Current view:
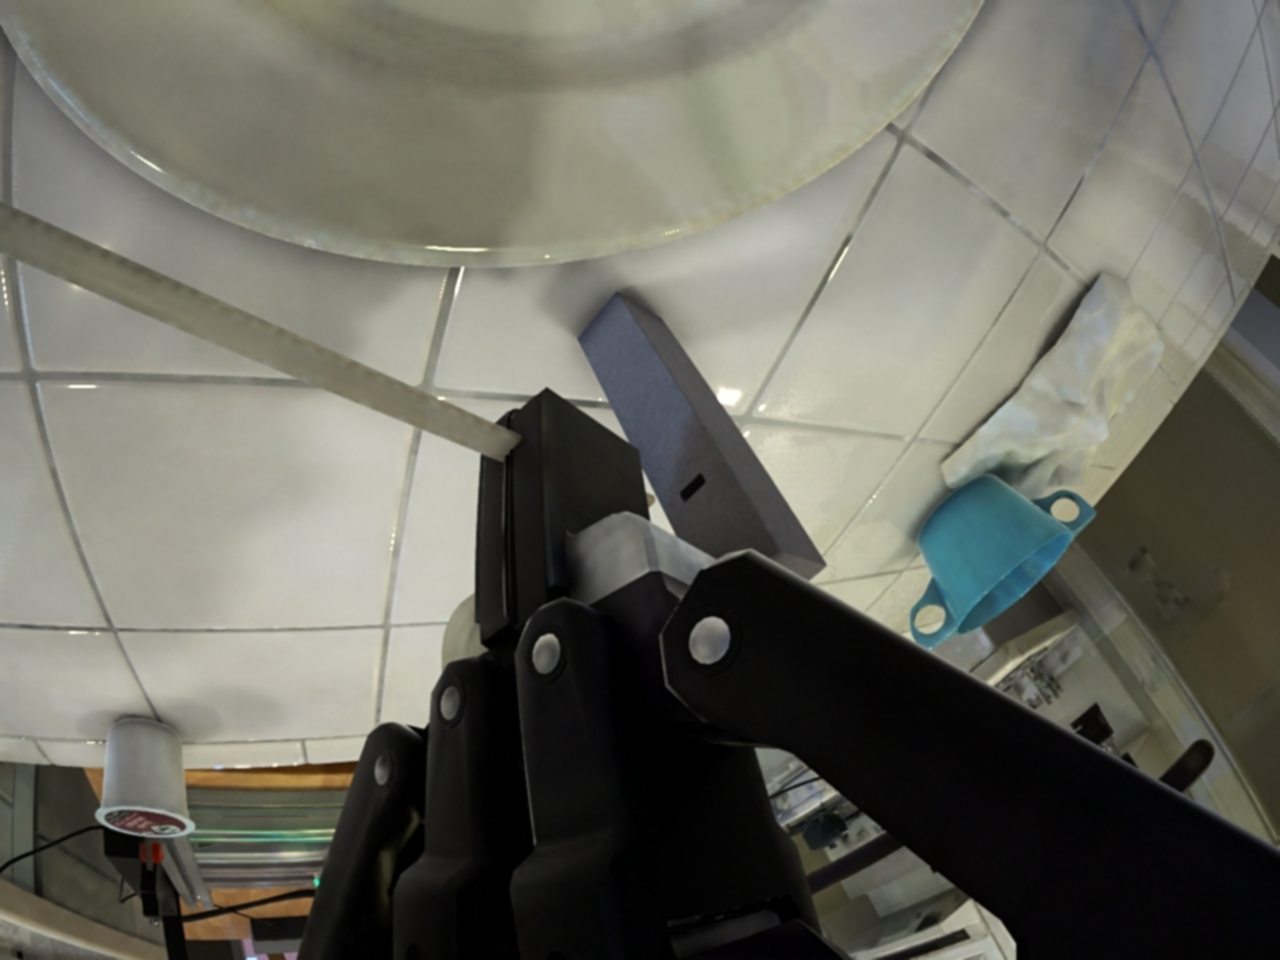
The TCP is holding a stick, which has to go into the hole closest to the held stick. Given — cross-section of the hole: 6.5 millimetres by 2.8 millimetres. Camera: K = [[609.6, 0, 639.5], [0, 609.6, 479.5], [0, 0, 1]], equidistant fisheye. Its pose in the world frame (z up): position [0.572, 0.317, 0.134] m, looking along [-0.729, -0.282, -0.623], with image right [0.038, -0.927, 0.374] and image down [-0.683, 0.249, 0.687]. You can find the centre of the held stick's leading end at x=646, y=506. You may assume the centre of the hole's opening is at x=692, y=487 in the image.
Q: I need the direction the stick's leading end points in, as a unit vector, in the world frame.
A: [-0.71, -0.70, -0.05]

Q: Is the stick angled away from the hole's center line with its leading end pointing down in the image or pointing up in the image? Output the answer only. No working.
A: down

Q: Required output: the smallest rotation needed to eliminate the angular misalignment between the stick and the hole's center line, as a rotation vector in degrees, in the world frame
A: [-2, 2, 6]

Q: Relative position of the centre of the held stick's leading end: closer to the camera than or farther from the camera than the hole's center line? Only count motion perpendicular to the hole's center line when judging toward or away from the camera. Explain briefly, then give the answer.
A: Leading end at x=646, y=506, hole at x=692, y=487
Gap along the axis ≈ 12.5 mm
Pushed straight in, it lands at x=690, y=519
Its miss has a component of 8.7 px closer to the camera
Scale that way ≈ 3.79 px/mm
Offset = 8.7 / 3.79 = 2.3 mm
=> closer

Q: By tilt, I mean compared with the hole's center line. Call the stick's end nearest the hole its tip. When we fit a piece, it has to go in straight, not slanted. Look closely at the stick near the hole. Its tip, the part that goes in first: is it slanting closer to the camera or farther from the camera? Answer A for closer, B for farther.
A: B

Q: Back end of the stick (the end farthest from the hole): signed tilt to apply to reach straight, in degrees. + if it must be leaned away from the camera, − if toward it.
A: 5°

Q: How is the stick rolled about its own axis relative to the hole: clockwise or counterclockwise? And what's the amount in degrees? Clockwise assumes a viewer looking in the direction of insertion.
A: counterclockwise, 2°

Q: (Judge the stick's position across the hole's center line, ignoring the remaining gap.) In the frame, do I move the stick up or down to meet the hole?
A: up

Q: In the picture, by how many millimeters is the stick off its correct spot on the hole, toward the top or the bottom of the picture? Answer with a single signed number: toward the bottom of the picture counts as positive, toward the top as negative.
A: +6.1 mm

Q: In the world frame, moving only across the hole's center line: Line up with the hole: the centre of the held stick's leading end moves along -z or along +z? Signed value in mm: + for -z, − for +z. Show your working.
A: Move down in the image ≈ -6.1 mm, along [-0.65, 0.54, 0.53]
Move farther from the camera ≈ 2.3 mm, along [-0.41, 0.34, -0.84]
z: -6.1 × 0.53 + 2.3 × -0.84 = -5.2 mm
=> 5.2
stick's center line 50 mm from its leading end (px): x=409, y=407
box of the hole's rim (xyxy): [678, 471, 706, 503]
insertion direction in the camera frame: [0.69, 0.24, 0.68]
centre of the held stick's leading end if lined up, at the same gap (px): x=649, y=471
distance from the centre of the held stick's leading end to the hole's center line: 6.5 mm
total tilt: 6°
